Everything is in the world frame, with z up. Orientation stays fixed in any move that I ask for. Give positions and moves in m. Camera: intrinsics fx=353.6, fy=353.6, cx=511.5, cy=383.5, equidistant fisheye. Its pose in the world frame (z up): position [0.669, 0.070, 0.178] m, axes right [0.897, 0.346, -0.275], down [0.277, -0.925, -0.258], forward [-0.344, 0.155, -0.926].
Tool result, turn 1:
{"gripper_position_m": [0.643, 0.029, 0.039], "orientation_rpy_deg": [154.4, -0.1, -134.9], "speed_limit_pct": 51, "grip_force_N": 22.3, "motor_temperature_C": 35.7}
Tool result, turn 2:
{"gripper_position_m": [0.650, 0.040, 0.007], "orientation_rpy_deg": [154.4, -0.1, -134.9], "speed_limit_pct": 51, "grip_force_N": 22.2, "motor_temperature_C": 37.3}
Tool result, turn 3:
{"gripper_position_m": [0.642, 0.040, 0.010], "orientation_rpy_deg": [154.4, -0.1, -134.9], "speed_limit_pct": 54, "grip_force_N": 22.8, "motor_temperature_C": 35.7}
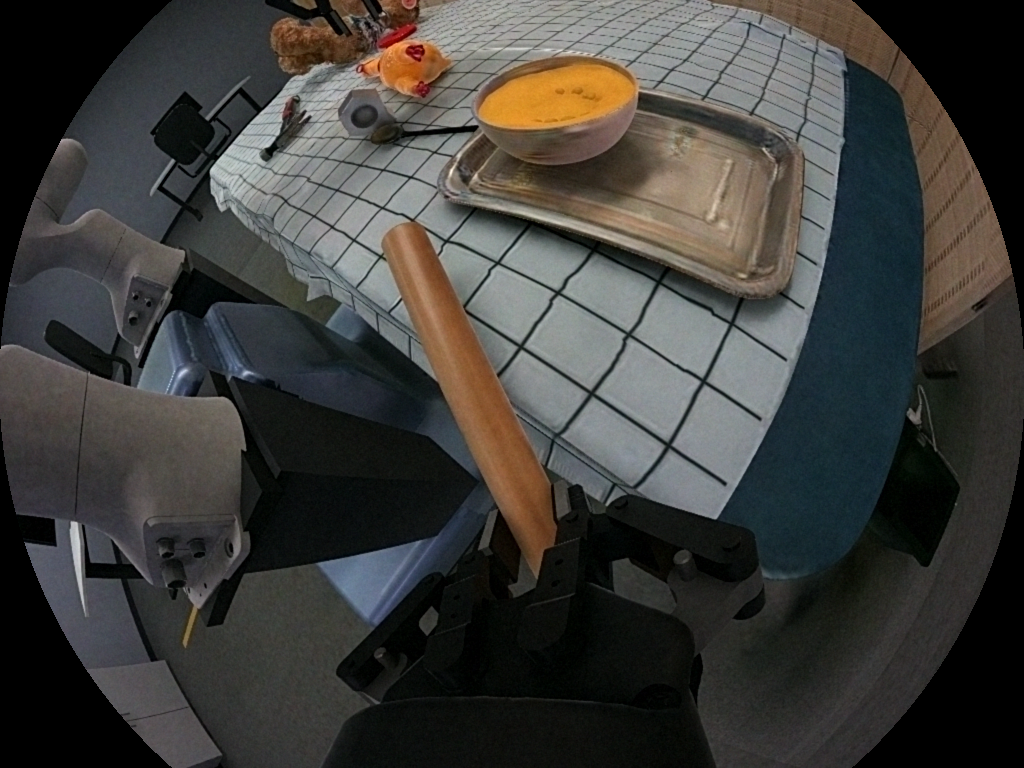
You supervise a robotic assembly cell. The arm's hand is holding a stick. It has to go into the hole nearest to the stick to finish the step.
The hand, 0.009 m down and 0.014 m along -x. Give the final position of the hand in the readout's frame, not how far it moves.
[0.628, 0.040, 0.001]
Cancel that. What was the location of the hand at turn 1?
[0.643, 0.029, 0.039]
